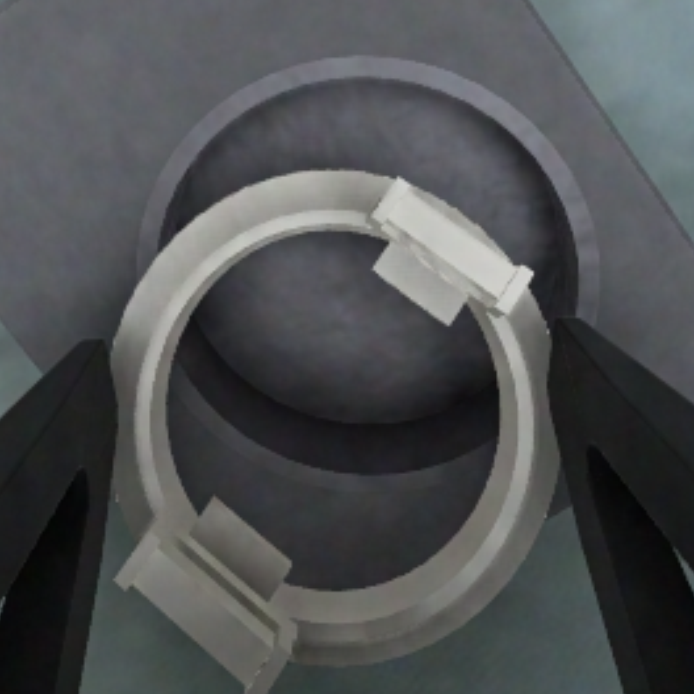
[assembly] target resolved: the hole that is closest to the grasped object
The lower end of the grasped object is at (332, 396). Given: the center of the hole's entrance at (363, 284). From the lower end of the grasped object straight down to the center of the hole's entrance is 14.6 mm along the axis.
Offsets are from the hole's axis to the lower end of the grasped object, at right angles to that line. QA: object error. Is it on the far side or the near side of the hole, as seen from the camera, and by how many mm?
Far side, 9.8 mm

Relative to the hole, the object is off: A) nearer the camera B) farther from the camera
B

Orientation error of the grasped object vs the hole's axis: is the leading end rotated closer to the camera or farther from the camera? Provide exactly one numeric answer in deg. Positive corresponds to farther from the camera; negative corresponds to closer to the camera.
27

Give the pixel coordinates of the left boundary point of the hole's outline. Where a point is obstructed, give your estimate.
(155, 270)

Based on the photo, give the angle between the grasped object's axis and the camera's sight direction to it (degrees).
5°

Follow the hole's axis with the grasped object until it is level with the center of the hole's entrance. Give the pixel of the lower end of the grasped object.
(336, 342)

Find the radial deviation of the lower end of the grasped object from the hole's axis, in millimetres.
10.4 mm
